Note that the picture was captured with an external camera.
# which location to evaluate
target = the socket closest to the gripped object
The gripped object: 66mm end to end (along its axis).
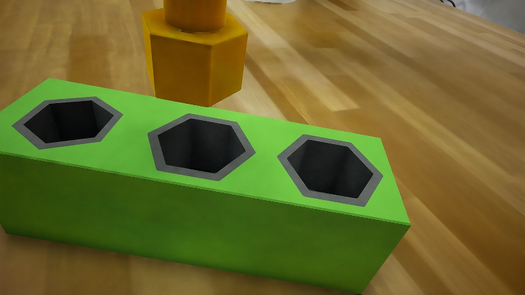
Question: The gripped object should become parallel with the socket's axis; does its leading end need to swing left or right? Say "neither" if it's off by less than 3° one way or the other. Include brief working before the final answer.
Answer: Leading end at (194, 81)
20 mm back along its center line: (195, 14)
If it were straight, that would be at (195, 13)
The difference has a component of 0.4 px left
At about 3.91 px/mm, that's 0.4 / 3.91 = 0.1 mm
Its back end leans asin(0.1 / 20) = 0° that way
Final answer: neither

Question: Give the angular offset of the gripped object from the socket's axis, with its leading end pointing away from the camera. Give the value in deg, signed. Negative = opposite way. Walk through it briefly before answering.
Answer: If it were straight, the gripped object would be seen about 62° from end-on
It's seen about 60° from end-on
Its back end leans 62 - 60 = 2° closer to the camera, so its leading end points farther from the camera
Final answer: 2

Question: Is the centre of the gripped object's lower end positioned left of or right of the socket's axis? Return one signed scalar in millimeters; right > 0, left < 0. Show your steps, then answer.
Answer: Leading end at (194, 81), socket at (201, 143)
Gap along the axis ≈ 22.4 mm
Pushed straight in, it lands at (193, 139)
Its miss has a component of 8.4 px left
Scale that way ≈ 2.94 px/mm
Offset = 8.4 / 2.94 = 2.9 mm
Final answer: -2.9
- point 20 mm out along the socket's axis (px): (203, 92)
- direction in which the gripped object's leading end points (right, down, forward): [-0.15, 0.74, 0.65]
